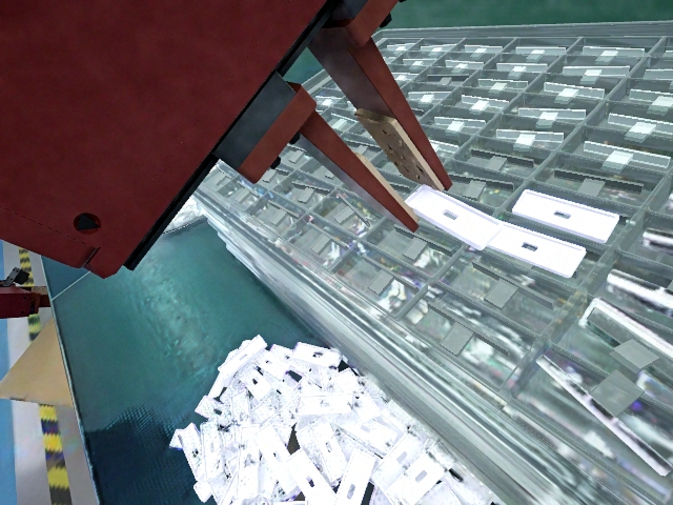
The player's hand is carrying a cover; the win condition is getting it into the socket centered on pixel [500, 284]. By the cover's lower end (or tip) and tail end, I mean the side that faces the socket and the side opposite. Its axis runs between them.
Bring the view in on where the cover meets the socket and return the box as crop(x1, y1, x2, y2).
crop(330, 100, 620, 390)
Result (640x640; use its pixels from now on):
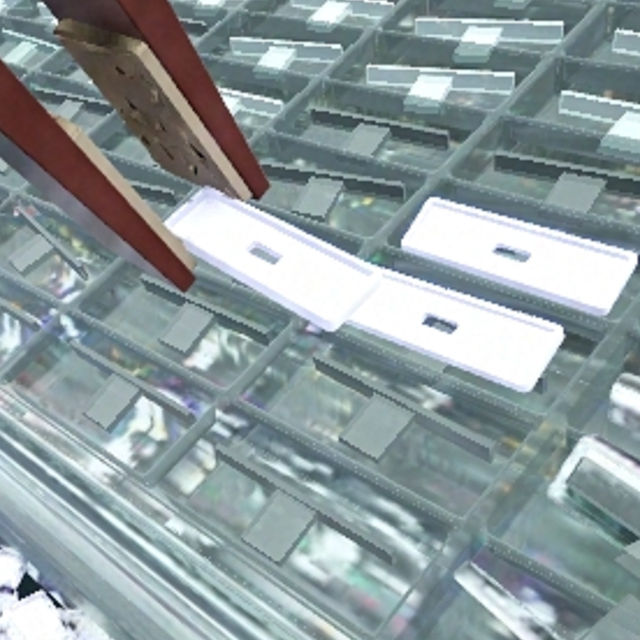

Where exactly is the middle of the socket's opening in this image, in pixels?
(375, 407)

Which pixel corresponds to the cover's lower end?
(264, 259)

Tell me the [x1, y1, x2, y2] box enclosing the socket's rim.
[236, 320, 538, 518]

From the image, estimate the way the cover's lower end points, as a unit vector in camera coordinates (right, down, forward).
[0.34, 0.59, 0.74]

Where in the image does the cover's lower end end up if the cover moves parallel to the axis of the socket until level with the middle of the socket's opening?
(279, 354)

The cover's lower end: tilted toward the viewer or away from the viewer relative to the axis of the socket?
Away

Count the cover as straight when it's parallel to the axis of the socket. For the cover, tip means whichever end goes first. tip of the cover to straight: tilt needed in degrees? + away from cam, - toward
-5°

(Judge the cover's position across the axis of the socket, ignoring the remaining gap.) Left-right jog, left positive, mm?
-15.0 mm

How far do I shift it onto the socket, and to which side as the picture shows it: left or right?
15.0 mm to the right

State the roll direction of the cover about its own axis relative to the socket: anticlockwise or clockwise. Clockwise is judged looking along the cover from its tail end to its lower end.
Clockwise

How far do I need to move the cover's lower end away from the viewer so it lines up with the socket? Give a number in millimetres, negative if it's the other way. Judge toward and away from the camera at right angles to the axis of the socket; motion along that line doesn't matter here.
-13.1

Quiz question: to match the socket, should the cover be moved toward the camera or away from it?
Toward it
